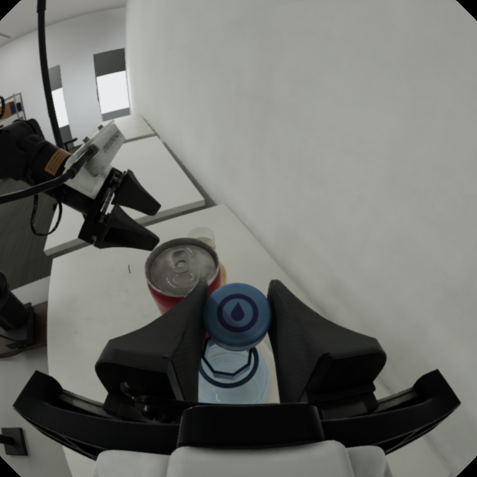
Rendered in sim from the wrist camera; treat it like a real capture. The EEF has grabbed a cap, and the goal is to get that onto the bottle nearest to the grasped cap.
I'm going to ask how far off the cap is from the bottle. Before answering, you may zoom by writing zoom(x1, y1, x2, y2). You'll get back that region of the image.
zoom(140, 230, 300, 390)
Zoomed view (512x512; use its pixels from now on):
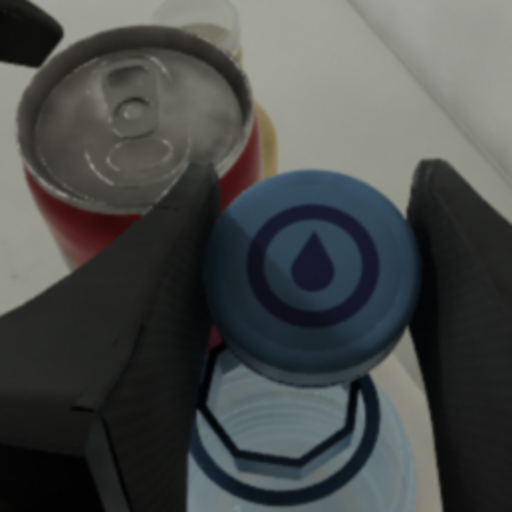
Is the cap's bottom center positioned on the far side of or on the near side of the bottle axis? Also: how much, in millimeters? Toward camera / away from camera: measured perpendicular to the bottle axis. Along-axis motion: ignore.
Far side, 14 mm
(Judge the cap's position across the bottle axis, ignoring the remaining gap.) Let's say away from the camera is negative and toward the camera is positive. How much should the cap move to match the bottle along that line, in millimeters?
+14 mm
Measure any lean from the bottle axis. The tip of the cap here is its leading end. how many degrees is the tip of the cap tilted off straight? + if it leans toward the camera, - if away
-11°
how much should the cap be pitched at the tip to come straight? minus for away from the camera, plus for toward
+11°
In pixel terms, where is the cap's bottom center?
(310, 290)
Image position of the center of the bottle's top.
(279, 390)
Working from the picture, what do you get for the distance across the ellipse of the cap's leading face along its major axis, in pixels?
203 px
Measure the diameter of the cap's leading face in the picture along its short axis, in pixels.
189 px
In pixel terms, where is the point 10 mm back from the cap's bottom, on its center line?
(312, 271)
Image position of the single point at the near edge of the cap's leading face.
(310, 389)
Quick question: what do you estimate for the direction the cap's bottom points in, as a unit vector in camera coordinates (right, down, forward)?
[-0.03, 0.60, 0.80]
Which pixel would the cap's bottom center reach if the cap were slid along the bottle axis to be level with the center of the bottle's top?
(309, 307)
